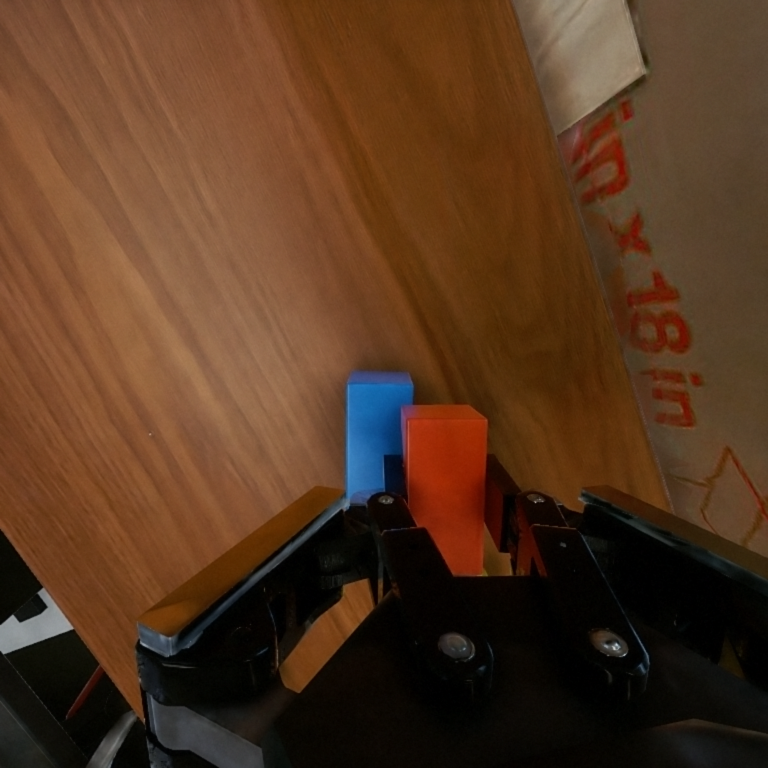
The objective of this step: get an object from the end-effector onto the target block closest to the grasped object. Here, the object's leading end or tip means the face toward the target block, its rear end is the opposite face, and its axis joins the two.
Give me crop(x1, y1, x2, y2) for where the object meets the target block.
crop(300, 360, 610, 670)
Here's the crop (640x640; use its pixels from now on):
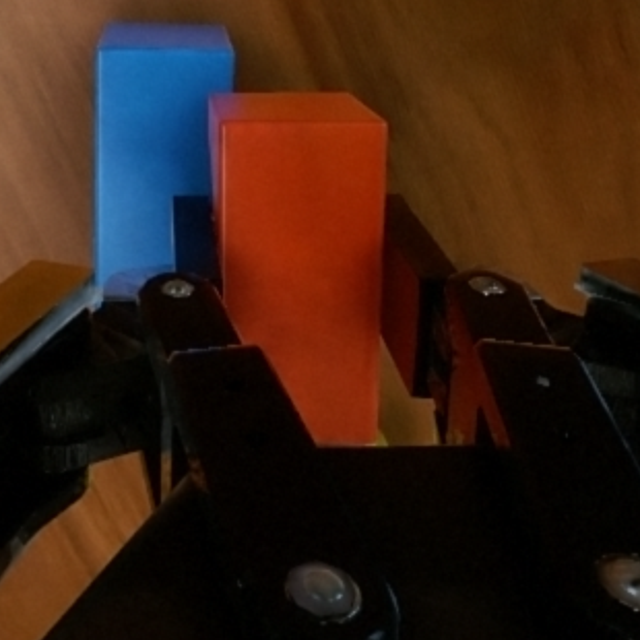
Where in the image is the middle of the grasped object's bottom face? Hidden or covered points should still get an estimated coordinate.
(276, 231)
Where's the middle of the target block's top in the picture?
(161, 186)
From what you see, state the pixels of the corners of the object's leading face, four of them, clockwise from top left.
(208, 91), (349, 91), (342, 366), (206, 367)
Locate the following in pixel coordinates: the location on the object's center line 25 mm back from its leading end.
(295, 278)
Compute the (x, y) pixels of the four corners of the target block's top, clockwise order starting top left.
(94, 46), (236, 50), (224, 316), (92, 313)
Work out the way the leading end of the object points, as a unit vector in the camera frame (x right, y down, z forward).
[-0.01, -0.12, 0.99]
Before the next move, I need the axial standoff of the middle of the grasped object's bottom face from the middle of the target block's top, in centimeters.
0.4 cm
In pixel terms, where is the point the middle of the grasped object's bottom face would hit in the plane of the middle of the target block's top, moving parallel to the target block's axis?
(274, 223)
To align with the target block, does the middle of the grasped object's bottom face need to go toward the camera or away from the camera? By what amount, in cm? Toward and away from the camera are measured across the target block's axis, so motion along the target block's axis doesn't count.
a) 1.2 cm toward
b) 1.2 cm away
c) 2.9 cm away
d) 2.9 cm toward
a
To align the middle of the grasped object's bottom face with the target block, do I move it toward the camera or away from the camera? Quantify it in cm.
Toward, 1.2 cm
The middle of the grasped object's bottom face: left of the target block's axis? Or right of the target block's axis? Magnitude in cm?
Right, 2.3 cm
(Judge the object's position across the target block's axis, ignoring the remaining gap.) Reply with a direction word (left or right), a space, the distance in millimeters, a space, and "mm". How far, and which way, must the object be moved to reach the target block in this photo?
left 23 mm
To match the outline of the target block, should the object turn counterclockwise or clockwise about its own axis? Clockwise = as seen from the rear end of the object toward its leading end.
Clockwise
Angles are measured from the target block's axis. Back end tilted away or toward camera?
toward
